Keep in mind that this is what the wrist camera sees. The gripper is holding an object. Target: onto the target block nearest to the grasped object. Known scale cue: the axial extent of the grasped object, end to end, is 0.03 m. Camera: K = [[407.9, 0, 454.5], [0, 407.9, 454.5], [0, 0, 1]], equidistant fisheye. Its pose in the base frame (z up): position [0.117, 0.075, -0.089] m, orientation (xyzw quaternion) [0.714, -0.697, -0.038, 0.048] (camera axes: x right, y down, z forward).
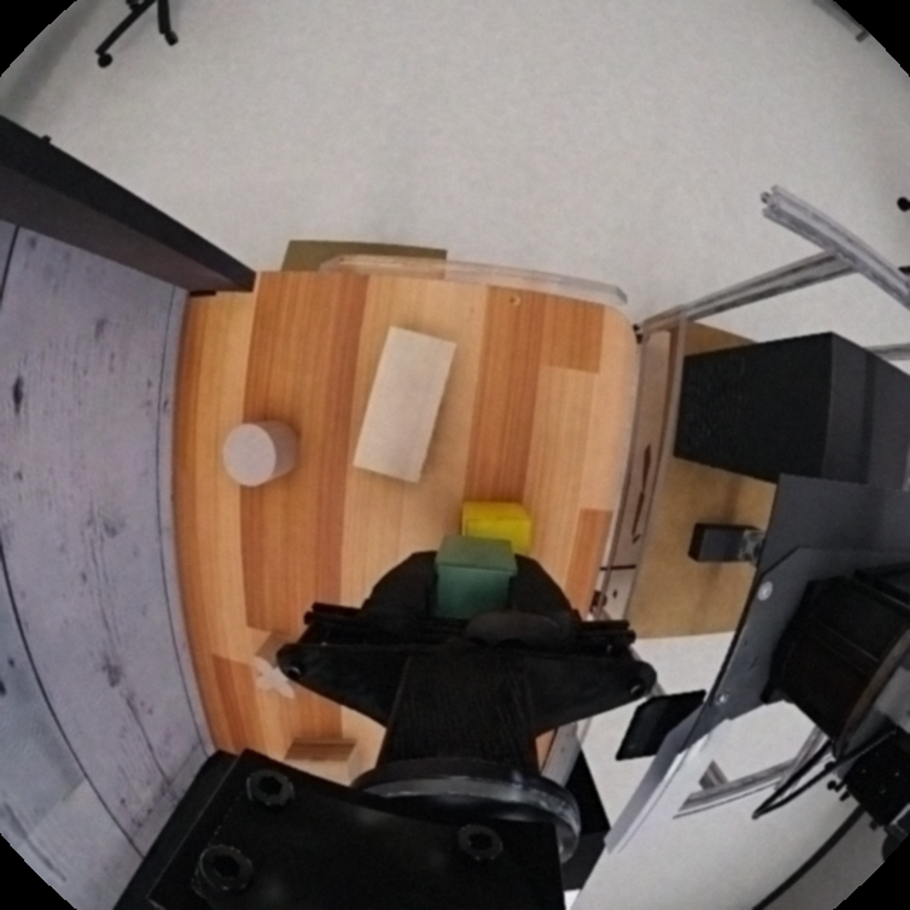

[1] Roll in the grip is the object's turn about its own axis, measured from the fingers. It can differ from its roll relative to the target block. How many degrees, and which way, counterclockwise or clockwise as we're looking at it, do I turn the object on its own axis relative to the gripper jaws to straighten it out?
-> 2.9 degrees counterclockwise
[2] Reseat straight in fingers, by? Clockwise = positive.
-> -2.9°
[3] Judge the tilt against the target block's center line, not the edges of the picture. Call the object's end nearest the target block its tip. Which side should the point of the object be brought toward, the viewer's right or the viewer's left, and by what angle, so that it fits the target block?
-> The viewer's left, 4.8°
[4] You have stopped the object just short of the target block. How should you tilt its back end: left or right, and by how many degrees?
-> Right, 4.8°
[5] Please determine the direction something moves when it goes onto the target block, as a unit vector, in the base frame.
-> [0.00, 0.00, -1.00]
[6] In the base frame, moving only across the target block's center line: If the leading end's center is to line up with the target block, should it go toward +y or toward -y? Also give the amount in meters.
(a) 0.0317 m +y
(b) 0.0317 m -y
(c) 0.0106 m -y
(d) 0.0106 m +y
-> c
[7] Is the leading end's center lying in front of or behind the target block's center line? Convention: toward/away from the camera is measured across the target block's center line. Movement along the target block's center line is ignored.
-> behind
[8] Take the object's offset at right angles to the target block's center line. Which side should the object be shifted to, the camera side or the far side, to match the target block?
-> The camera side, 1.2 mm.
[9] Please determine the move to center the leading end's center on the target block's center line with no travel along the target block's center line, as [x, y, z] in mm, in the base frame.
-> [4.0, -10.6, 0.0]
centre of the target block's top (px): (497, 550)
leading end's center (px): (473, 567)
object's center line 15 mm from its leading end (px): (472, 583)
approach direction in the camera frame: [-0.01, -0.12, 0.99]
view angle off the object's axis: 24.0 deg
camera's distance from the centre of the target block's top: 17.8 cm
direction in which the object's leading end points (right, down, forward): [0.07, -0.14, 0.99]
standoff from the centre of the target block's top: 0.0102 m
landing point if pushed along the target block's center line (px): (472, 558)
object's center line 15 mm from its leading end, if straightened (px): (476, 582)
